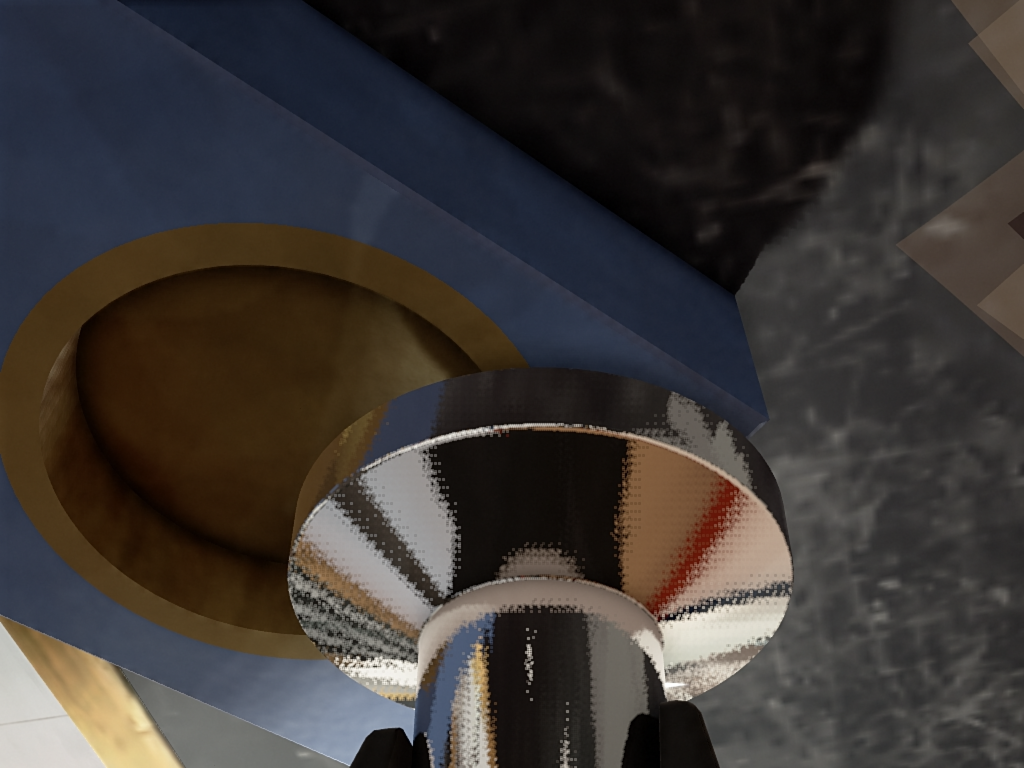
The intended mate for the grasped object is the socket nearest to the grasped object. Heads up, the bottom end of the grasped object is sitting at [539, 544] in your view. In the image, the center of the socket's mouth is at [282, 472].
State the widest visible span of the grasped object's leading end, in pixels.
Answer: 489
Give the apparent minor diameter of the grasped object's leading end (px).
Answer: 308
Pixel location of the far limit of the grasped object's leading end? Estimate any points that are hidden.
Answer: [501, 674]
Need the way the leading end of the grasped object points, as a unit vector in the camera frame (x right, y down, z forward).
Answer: [0.01, -0.69, 0.73]
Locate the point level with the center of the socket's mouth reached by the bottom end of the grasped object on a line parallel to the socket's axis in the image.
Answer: [538, 452]
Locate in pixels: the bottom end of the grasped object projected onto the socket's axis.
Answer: [256, 564]
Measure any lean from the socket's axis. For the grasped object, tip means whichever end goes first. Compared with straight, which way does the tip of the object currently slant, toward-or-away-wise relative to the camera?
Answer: Toward the camera
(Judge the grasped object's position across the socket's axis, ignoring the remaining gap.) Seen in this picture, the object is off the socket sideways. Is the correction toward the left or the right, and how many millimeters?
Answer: Toward the left, 32.6 mm
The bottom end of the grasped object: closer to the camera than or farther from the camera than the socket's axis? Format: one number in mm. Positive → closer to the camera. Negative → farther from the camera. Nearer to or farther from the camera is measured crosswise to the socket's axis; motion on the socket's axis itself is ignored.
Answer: 9.2
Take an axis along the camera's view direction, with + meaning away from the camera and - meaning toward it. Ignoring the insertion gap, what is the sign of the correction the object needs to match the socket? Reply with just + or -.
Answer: +
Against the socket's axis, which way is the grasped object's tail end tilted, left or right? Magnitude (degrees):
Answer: 2° right
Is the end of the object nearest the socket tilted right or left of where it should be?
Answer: left
